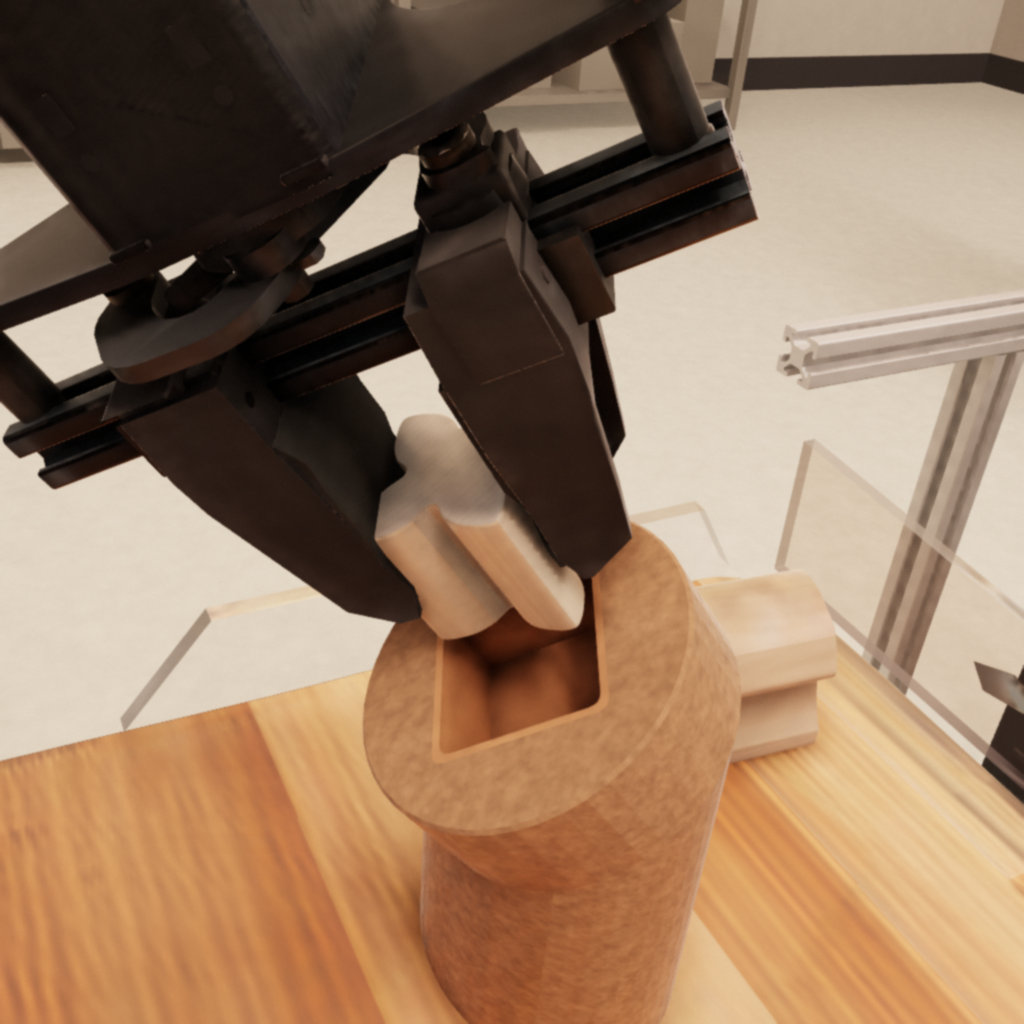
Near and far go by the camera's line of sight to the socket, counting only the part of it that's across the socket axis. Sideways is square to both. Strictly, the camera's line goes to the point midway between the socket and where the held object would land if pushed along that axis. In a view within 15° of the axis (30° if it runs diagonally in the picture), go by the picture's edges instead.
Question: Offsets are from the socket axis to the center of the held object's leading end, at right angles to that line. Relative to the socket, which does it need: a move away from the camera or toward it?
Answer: toward
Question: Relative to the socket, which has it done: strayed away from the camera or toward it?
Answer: away
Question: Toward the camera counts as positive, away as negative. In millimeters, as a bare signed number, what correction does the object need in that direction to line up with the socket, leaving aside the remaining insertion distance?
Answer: 11
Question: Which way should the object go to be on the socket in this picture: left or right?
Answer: left
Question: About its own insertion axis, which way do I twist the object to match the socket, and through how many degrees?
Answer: Counterclockwise, through 17 degrees.
